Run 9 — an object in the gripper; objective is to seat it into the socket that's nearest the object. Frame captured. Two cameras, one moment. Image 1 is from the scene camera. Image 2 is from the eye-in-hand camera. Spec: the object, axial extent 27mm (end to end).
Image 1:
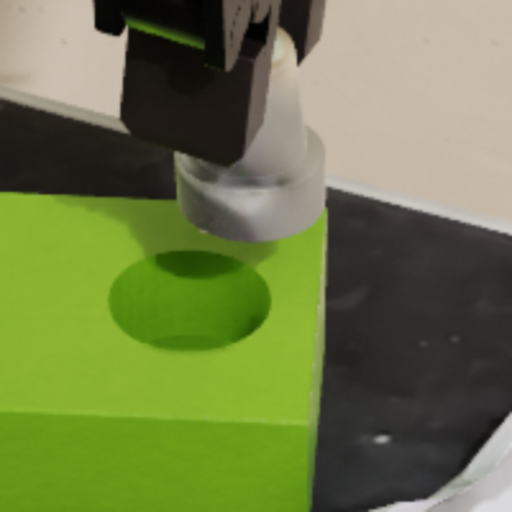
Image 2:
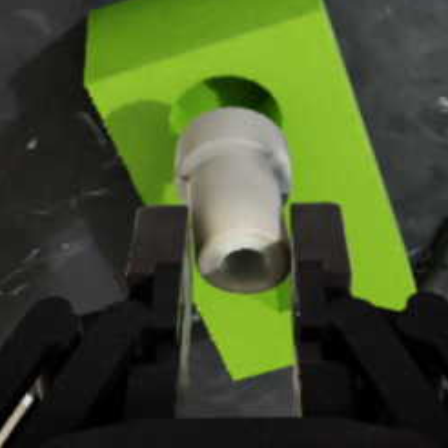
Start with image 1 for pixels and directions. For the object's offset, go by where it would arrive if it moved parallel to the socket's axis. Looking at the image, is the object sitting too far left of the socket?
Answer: No
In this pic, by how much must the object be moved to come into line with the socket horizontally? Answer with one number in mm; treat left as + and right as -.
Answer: +9 mm
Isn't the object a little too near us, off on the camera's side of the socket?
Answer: Yes
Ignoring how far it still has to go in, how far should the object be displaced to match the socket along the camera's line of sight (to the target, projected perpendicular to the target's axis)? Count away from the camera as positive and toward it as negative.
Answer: +4 mm
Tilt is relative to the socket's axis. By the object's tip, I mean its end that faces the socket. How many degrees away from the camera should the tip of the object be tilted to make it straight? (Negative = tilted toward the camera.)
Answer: 4.4°
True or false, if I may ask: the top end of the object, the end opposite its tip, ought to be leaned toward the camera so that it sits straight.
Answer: True
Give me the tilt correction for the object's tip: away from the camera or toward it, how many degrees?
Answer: Away from the camera, 4.4°
